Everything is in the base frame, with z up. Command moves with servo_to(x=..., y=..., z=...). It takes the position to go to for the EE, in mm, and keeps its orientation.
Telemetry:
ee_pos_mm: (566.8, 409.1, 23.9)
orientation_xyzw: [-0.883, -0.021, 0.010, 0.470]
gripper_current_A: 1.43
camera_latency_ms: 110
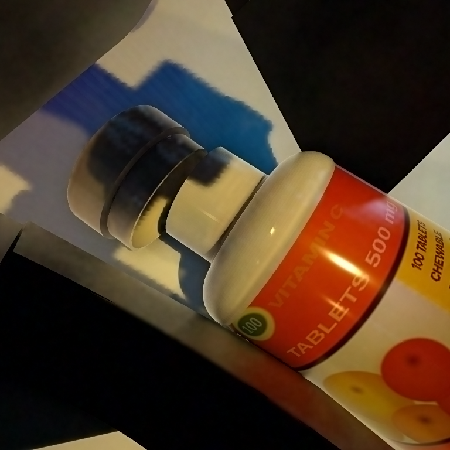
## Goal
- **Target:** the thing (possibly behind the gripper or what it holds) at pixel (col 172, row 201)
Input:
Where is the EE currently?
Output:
(566.8, 409.1, 23.9)

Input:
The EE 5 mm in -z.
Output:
servo_to(x=566.8, y=409.1, z=18.9)
